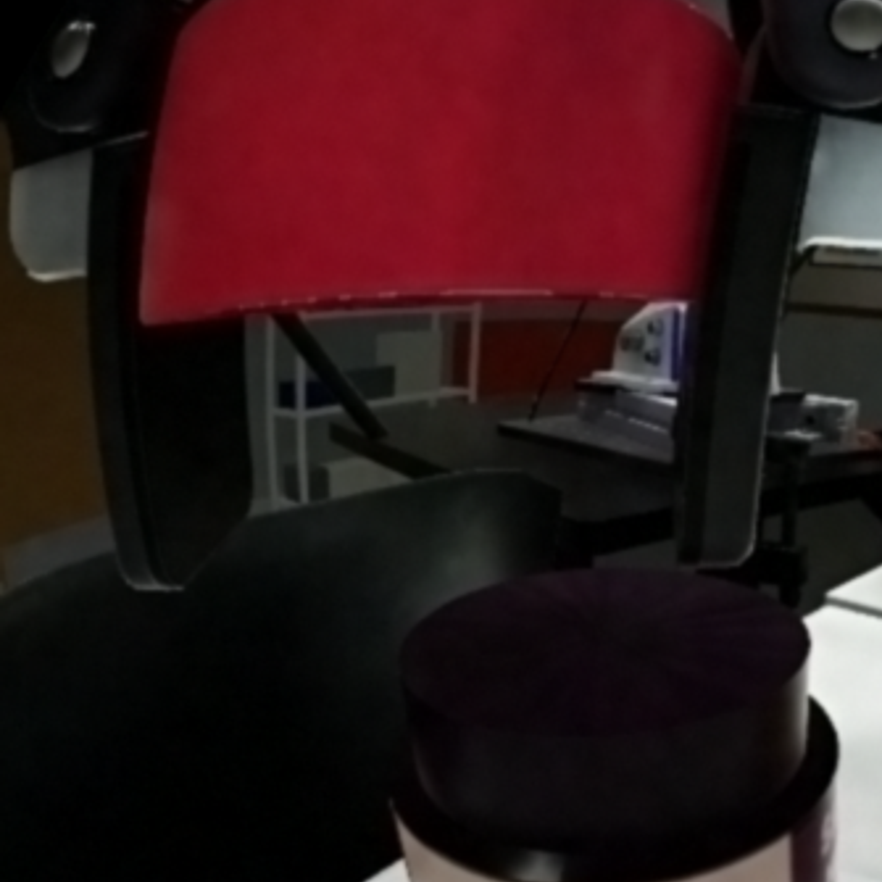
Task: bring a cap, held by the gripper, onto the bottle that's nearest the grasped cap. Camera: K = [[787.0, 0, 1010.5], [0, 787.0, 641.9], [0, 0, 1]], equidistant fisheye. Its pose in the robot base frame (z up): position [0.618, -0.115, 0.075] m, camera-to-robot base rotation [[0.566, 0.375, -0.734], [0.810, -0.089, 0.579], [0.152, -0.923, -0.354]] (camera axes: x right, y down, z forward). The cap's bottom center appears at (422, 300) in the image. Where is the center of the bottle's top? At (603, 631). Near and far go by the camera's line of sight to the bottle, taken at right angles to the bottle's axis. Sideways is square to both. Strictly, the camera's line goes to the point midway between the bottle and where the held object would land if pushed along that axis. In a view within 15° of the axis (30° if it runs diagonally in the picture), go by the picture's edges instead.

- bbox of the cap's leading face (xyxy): [139, 291, 702, 325]
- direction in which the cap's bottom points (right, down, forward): [-0.16, 0.92, 0.36]
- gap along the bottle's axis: 31.6 mm
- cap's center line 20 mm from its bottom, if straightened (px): (455, 69)

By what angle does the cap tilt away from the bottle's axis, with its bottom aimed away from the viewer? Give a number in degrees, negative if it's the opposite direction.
0

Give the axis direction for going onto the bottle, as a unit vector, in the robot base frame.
[0.00, 0.00, -1.00]

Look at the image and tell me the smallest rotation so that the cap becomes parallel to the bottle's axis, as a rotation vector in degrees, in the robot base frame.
[0, 0, 0]

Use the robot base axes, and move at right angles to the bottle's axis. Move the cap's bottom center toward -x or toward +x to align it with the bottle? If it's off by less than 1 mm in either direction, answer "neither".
-x

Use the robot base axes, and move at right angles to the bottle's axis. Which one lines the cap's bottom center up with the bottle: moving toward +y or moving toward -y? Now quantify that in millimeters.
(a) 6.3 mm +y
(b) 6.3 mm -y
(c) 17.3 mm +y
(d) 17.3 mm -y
c

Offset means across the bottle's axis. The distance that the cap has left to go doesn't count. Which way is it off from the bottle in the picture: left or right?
Left

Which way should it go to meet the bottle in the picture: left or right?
Right
